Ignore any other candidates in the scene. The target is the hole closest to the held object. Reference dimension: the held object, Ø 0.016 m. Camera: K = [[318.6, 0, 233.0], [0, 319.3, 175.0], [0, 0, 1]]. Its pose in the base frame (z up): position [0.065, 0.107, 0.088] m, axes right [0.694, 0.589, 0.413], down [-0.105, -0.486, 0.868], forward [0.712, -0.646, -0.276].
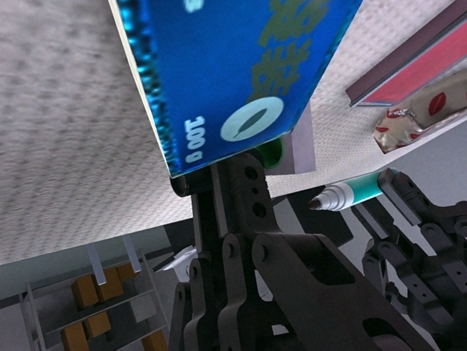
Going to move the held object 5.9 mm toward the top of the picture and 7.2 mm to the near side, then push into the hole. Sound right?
Not yet. Swing the held object's rear end 5° toward the top of the picture and 5° to the near side, pivoting on its leading end. Then make that move, and guide it straight in.

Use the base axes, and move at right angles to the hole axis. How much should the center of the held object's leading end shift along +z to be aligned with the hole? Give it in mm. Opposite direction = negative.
-2.0

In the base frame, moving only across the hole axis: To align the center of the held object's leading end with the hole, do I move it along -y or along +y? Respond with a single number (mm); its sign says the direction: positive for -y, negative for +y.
-9.1

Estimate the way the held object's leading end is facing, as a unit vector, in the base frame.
[0.99, 0.13, -0.04]
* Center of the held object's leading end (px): (253, 162)
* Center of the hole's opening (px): (267, 149)
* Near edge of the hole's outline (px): (282, 147)
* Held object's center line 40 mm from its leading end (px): (186, 179)
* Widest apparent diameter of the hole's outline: 35 px
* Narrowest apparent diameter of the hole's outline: 27 px
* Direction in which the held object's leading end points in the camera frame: [0.75, -0.20, 0.63]
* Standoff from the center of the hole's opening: 3.7 mm
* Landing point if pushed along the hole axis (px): (258, 162)
